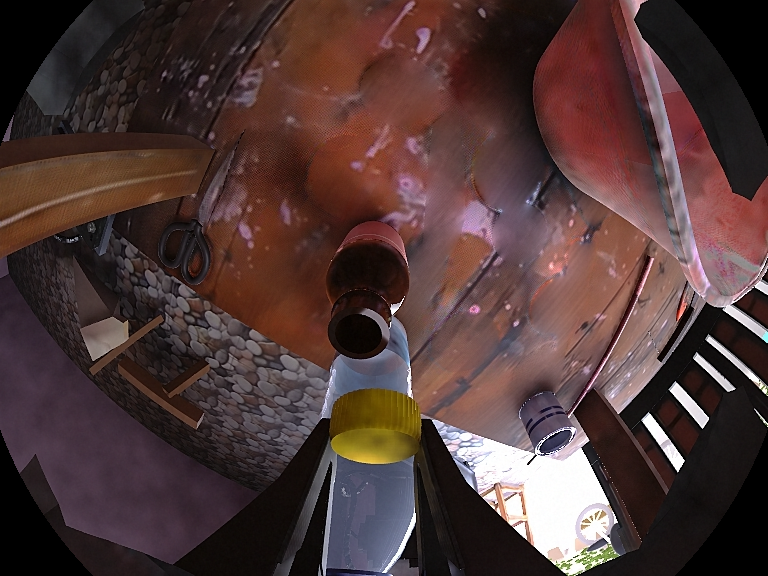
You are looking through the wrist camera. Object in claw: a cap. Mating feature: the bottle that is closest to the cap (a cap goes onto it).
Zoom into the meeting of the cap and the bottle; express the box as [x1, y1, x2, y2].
[250, 230, 510, 490]
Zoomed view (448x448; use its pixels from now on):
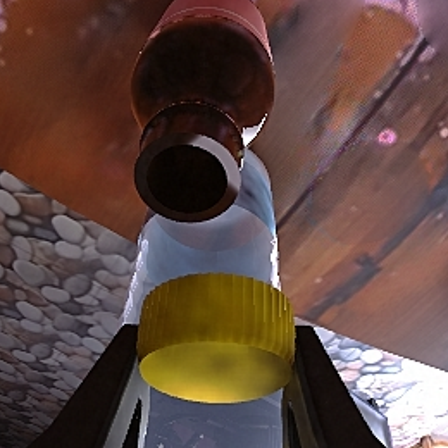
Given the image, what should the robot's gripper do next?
Tilt the cap's back end 10 degrees toward the viewer, pivoting on its leading end. Move the cap 9.7 mm to the left and 15.1 mm toward the viewer. Then push it straight on.
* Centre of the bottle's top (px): (186, 180)
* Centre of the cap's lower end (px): (217, 316)
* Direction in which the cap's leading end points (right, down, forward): [0.01, -0.54, 0.84]
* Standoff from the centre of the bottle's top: 27.5 mm
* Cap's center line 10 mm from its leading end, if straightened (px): (215, 353)
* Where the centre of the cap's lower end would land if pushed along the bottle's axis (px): (221, 234)
